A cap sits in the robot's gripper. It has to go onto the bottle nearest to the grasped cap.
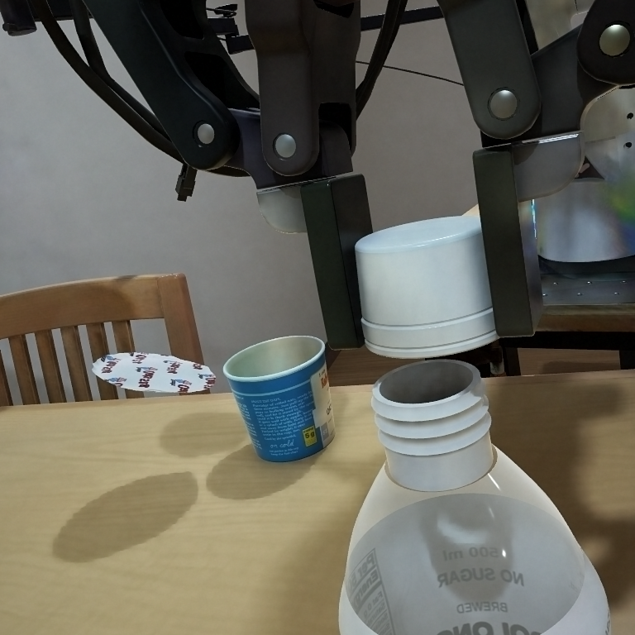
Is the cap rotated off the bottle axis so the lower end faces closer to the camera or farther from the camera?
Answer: Closer
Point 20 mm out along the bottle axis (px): (410, 300)
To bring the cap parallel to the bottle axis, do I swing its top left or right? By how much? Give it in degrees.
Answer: Left, 0.8°
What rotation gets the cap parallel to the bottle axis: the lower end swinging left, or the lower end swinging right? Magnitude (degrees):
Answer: Right, 0.8°
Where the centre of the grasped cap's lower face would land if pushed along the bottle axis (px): (445, 379)
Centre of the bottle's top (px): (425, 381)
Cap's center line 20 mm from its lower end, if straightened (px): (422, 246)
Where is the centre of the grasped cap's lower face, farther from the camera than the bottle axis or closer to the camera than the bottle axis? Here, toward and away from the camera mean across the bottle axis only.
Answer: Closer
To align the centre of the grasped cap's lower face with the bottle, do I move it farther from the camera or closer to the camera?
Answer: Farther
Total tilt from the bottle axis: 2.7°
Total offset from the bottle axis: 5 mm
